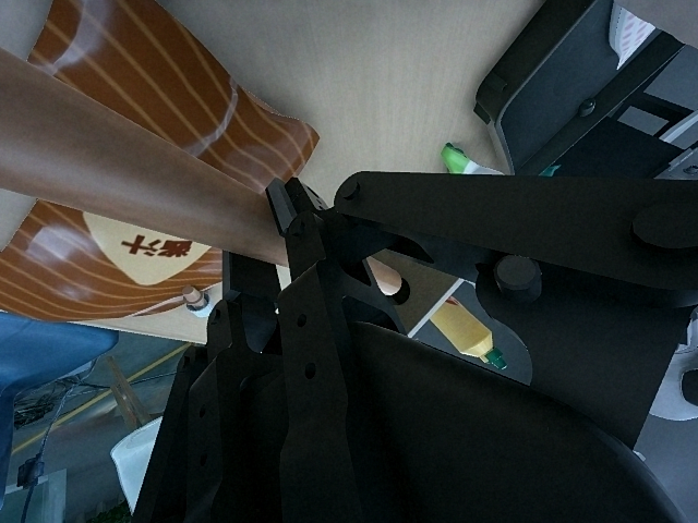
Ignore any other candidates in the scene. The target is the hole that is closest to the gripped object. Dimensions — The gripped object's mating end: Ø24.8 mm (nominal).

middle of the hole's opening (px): (395, 290)
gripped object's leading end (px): (389, 282)
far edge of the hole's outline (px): (382, 288)
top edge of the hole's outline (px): (397, 276)
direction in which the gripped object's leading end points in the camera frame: [0.51, 0.23, 0.83]
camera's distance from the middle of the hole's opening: 24.3 cm
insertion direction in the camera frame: [0.52, 0.13, 0.84]
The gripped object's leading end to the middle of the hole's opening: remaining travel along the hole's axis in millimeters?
Unclear from this far: roughly 14 to 40 mm. A closer look would help.
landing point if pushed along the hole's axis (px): (397, 283)
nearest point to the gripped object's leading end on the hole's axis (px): (387, 289)
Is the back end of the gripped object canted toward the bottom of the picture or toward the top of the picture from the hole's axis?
up
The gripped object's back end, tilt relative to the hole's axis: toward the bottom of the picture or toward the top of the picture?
up
